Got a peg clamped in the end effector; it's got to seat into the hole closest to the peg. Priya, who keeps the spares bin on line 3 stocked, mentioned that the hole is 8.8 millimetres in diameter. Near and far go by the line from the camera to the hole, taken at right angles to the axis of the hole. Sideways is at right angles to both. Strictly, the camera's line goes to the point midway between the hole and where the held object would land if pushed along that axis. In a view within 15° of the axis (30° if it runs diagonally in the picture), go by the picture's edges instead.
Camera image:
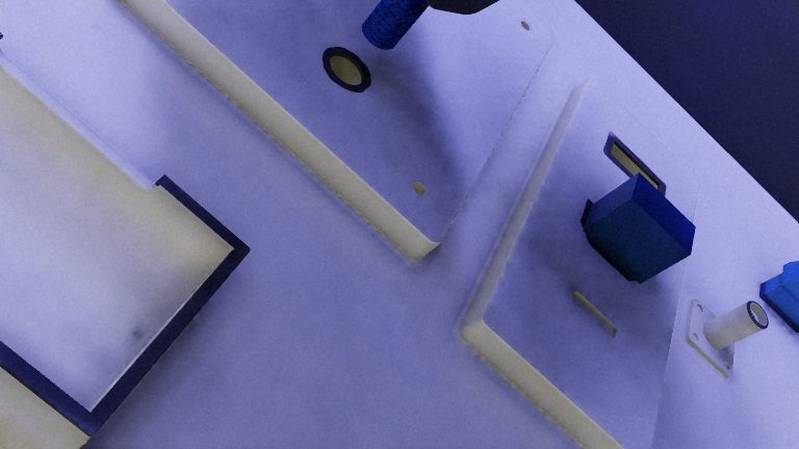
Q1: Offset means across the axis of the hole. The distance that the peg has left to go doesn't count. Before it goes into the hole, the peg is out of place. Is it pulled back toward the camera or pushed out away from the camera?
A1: Pulled back
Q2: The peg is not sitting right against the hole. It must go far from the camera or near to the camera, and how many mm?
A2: Far from the camera, by 1.6 mm.
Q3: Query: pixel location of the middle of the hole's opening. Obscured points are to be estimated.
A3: (346, 69)
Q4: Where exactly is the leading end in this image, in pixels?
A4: (378, 35)
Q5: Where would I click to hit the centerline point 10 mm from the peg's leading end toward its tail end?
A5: (404, 3)
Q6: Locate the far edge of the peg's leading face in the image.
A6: (386, 26)
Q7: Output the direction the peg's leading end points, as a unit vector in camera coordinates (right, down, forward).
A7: [-0.54, 0.48, 0.70]
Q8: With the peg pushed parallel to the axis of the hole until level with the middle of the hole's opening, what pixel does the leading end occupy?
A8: (345, 73)
